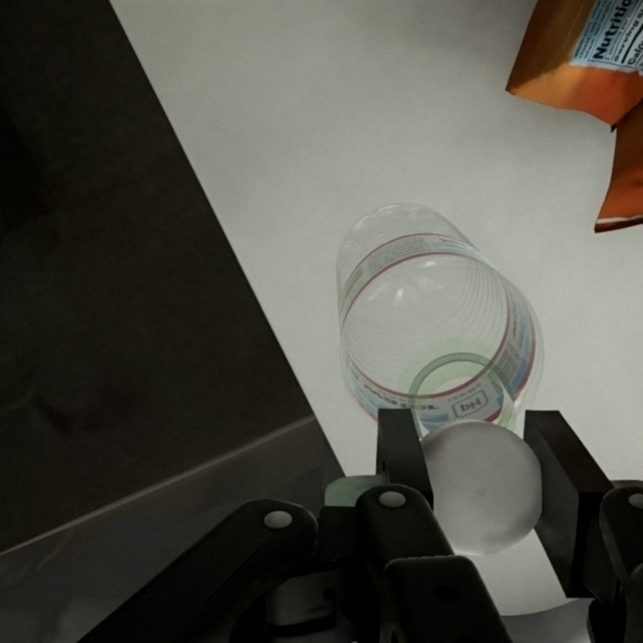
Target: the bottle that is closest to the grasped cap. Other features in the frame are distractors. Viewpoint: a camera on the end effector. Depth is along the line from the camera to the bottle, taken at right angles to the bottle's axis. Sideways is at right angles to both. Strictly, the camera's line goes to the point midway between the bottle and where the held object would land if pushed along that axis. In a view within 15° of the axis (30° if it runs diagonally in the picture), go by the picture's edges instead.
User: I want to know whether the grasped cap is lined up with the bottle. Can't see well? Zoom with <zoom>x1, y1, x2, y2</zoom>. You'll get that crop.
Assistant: <zoom>200, 283, 560, 643</zoom>
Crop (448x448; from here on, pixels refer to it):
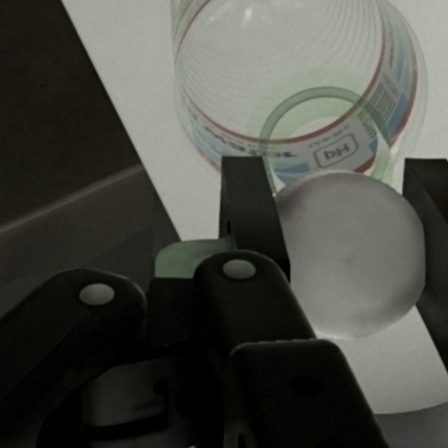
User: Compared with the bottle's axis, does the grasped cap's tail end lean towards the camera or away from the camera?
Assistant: Towards
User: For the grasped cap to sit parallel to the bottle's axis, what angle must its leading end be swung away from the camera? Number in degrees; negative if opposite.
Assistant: -21.5
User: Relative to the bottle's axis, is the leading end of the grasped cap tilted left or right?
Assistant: Left
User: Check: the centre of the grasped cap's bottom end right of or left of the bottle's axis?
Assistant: Left
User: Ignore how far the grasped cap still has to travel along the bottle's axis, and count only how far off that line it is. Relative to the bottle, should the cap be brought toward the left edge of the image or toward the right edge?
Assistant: It should be brought toward the right edge.
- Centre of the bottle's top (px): [324, 151]
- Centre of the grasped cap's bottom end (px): [334, 249]
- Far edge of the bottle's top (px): [345, 207]
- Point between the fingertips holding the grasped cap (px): [329, 203]
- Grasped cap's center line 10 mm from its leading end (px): [346, 255]
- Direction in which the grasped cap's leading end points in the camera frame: [0.00, 0.11, 0.99]
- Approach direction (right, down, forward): [0.02, -0.29, 0.96]
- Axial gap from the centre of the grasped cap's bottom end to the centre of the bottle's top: 39.2 mm
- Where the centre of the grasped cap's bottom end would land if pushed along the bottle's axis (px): [302, 157]
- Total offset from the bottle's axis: 4.8 mm
